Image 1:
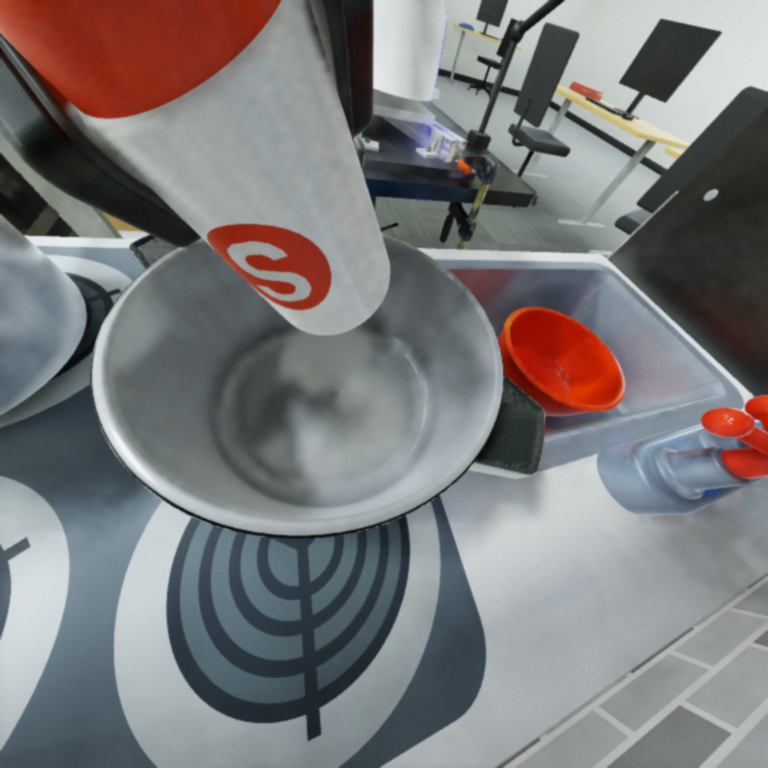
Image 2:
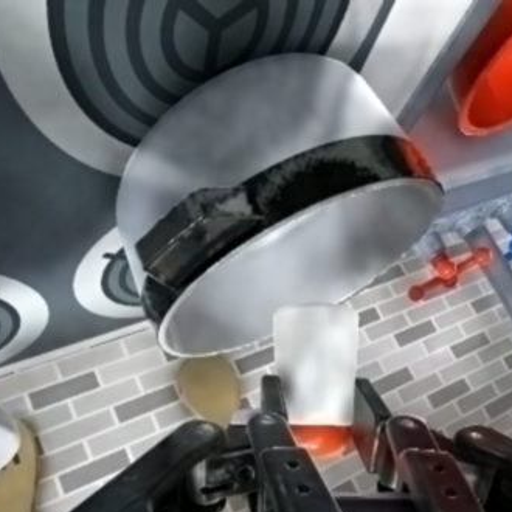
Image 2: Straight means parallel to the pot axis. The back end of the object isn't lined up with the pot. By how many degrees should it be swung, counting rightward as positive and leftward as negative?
+27°
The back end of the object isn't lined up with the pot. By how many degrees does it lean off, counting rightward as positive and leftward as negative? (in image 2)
-27°
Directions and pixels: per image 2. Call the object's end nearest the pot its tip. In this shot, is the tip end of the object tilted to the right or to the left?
It's tilted to the right.
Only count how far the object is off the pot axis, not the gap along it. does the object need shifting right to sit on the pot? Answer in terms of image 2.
no
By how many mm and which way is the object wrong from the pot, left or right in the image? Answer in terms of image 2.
1 mm right
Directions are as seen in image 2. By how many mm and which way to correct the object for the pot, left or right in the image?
1 mm left
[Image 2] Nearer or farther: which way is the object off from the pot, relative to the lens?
Nearer
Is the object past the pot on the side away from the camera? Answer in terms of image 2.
No
